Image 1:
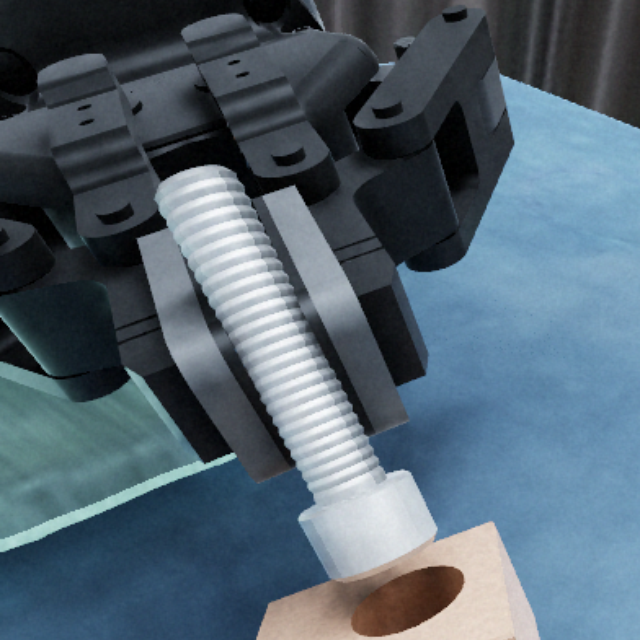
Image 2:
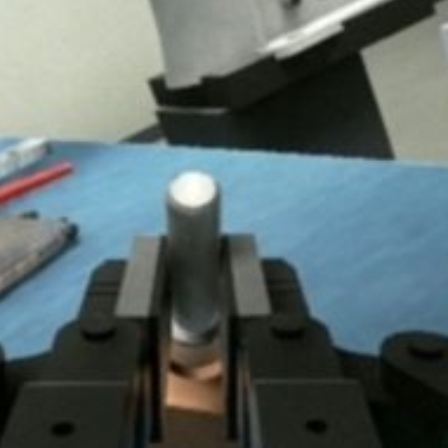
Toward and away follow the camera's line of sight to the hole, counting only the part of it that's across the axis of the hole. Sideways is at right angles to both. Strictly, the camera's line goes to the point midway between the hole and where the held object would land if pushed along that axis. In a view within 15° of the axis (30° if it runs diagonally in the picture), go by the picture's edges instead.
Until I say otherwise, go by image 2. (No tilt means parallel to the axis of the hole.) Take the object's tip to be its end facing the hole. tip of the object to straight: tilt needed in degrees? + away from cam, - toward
-12°
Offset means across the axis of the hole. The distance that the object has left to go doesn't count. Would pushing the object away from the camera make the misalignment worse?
No
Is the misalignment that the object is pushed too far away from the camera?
No
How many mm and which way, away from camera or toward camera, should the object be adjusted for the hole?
2 mm away from the camera.
